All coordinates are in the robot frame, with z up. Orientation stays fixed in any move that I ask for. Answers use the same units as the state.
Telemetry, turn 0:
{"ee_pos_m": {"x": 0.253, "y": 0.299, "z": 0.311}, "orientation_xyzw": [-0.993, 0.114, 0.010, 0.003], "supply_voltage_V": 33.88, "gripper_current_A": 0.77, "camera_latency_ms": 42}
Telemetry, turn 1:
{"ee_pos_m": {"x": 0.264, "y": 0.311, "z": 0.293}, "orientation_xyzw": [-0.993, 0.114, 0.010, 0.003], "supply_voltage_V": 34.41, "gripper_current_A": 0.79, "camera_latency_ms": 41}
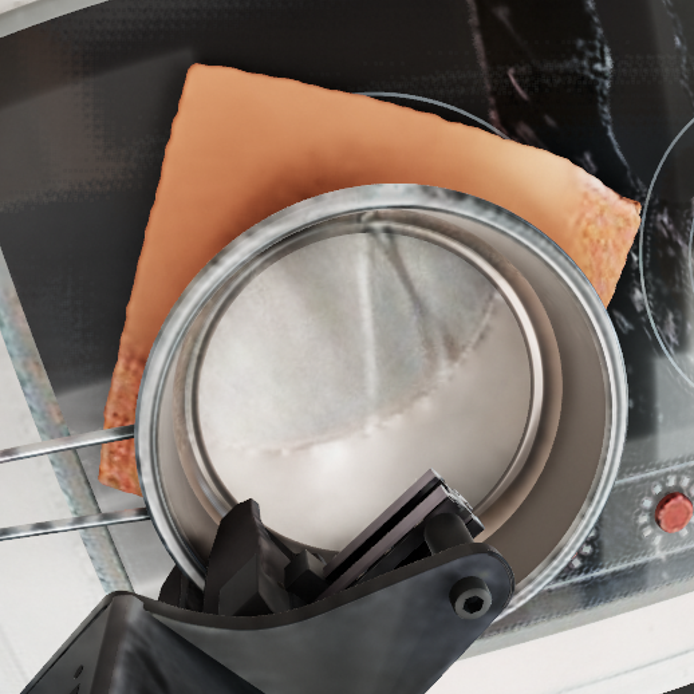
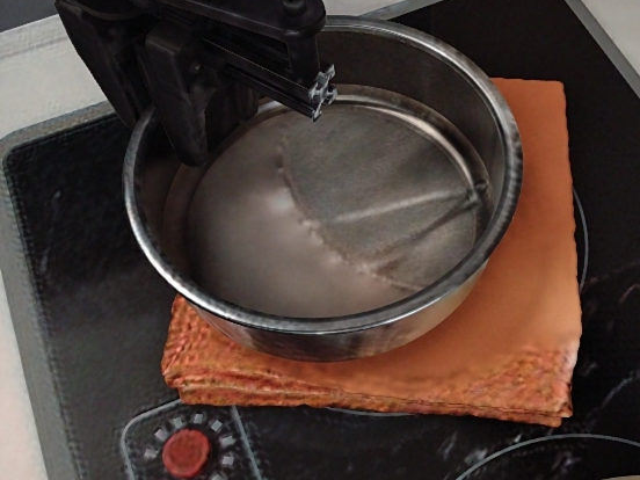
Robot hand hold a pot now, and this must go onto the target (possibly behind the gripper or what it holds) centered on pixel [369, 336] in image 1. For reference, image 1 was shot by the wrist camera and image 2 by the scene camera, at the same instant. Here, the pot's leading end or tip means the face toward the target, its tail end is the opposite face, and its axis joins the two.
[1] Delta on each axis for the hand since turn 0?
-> {"x": 0.011, "y": 0.012, "z": -0.018}
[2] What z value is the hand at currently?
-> 0.293 m
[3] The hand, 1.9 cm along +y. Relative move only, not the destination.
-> {"x": 0.000, "y": 0.019, "z": 0.000}
